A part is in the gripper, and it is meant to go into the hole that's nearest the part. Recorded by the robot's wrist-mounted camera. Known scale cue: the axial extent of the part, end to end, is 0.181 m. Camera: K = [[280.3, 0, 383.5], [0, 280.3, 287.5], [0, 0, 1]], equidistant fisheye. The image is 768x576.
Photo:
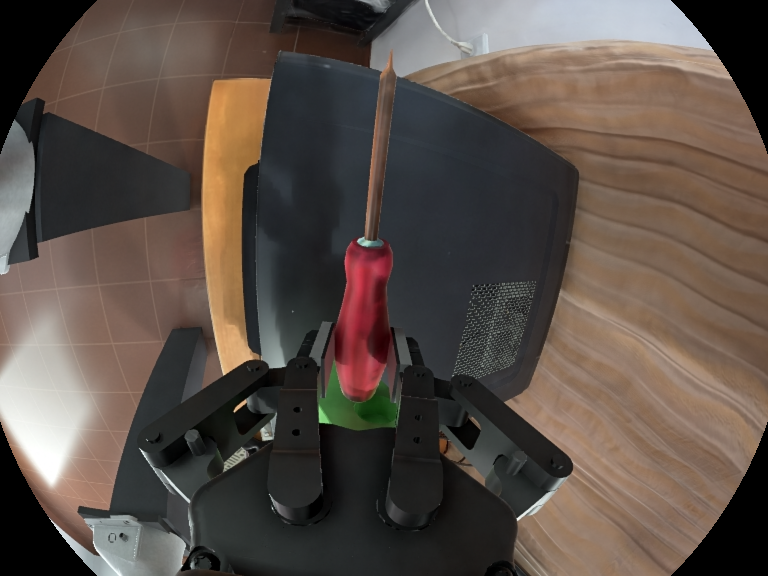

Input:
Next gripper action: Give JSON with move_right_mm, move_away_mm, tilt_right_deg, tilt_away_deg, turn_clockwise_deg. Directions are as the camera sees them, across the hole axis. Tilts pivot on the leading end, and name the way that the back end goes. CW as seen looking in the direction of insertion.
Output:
{"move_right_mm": 12.8, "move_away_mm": -6.9, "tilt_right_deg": 1, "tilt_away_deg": 14, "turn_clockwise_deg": 0}
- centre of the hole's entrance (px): [376, 408]
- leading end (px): [358, 393]
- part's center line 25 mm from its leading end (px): [360, 366]
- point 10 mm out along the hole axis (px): [378, 396]
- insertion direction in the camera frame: [-0.13, 0.96, 0.26]
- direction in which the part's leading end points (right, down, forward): [-0.11, 0.87, 0.48]
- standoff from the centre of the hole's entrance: 4.8 mm
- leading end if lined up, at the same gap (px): [377, 402]
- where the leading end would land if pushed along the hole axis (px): [357, 399]
